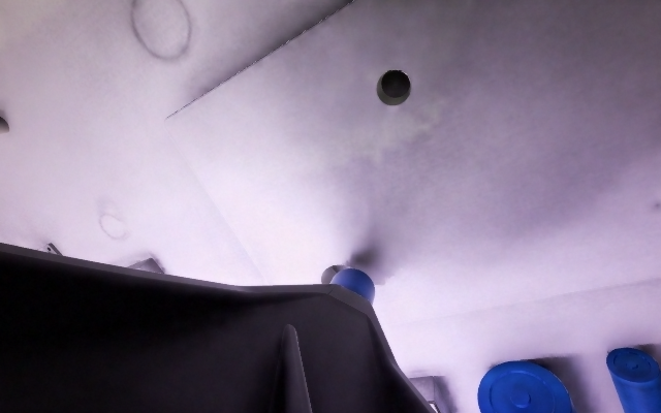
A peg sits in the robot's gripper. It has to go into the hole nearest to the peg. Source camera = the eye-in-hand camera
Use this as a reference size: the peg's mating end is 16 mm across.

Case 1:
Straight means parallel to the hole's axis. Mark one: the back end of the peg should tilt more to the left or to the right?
right
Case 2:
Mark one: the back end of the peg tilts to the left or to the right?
left
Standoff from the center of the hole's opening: 7.6 mm
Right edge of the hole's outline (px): (363, 289)
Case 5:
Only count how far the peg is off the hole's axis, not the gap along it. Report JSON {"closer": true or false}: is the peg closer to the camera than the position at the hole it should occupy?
{"closer": true}
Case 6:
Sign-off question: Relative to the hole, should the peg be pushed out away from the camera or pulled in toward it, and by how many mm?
Out away from the camera, 5.4 mm
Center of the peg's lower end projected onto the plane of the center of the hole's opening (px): (356, 275)
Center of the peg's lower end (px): (352, 289)
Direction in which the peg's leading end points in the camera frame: [0.24, -0.18, 0.95]
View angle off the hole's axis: 42°
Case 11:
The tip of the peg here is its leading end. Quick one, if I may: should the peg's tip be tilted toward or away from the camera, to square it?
Toward
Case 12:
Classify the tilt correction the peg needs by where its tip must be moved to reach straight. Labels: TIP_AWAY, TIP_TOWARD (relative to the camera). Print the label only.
TIP_TOWARD
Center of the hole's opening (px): (342, 283)
